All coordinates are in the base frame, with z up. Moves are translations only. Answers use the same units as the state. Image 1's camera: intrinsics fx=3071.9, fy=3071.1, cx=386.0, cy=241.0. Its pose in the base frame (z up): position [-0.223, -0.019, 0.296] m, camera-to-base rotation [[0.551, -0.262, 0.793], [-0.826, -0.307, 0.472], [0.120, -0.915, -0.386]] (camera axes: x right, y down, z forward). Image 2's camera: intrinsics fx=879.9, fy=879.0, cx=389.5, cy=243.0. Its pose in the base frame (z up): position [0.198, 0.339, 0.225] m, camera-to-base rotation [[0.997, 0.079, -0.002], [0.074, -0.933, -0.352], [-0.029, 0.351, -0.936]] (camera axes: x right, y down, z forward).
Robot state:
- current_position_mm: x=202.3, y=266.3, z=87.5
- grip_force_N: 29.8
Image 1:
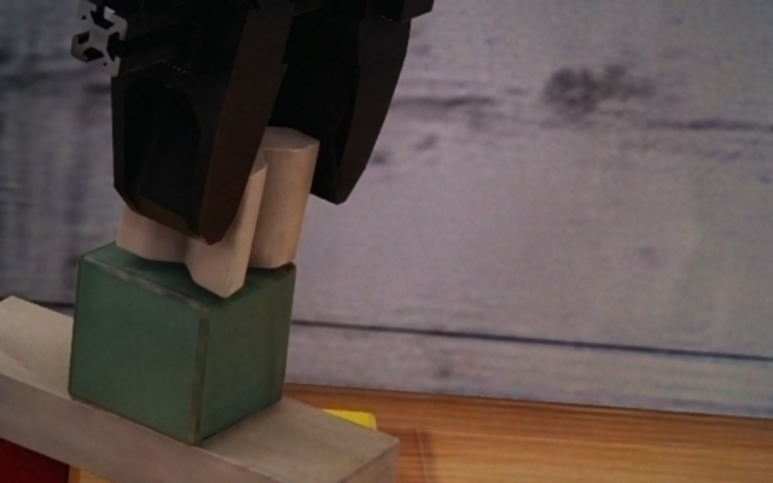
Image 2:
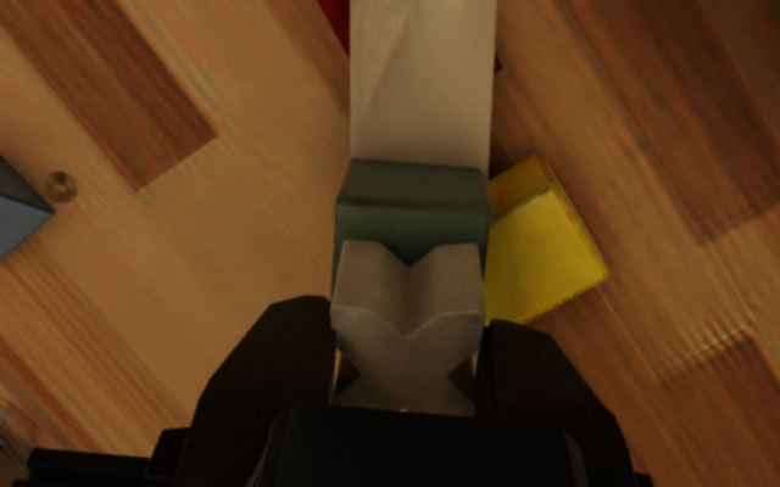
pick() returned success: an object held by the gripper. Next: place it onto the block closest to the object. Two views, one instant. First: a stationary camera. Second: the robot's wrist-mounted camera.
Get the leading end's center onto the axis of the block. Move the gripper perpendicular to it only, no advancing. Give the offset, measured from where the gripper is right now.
x=-0.4, y=3.5, z=0.0
